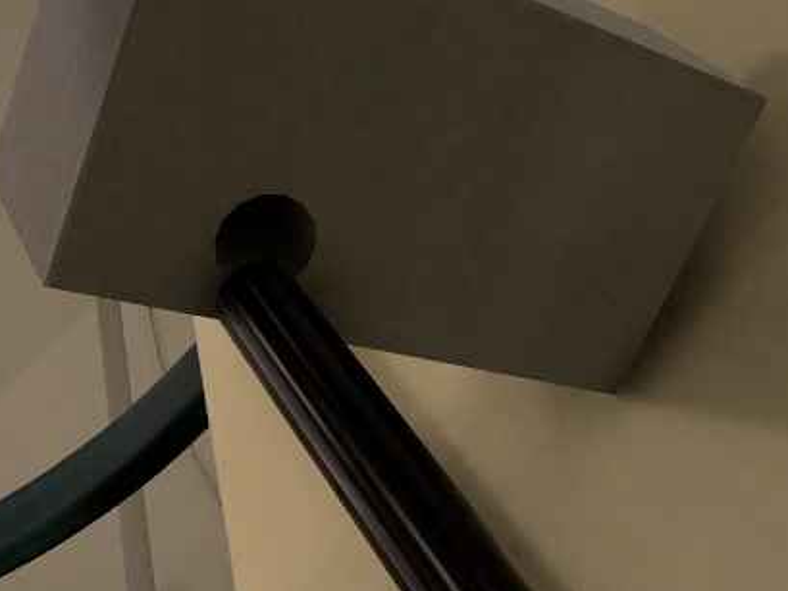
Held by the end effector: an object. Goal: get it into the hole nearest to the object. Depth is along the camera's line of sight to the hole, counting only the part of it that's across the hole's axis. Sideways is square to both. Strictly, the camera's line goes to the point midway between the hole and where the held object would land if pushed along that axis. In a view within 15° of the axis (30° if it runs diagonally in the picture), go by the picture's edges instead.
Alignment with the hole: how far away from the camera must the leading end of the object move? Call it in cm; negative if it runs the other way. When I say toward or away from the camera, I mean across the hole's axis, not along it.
-0.6
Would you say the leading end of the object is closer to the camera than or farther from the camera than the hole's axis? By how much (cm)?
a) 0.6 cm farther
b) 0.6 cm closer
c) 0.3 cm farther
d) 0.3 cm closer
a
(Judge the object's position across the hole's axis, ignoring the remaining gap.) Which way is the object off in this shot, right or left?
It's off to the left.
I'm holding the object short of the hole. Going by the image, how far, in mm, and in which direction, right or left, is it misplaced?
5 mm, left
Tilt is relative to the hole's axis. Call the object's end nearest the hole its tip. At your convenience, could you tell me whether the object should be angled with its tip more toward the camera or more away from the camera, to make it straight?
Away
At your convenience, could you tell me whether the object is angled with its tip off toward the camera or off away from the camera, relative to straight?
Toward
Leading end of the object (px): [256, 299]
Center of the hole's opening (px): [266, 243]
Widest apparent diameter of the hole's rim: 106 px
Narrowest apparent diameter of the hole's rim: 91 px
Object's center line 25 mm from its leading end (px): [331, 402]
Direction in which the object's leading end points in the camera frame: [-0.50, -0.57, 0.65]
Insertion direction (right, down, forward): [-0.48, -0.55, 0.69]
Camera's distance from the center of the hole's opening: 18.1 cm
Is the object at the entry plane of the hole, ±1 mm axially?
Yes
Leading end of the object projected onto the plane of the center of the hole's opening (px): [254, 296]
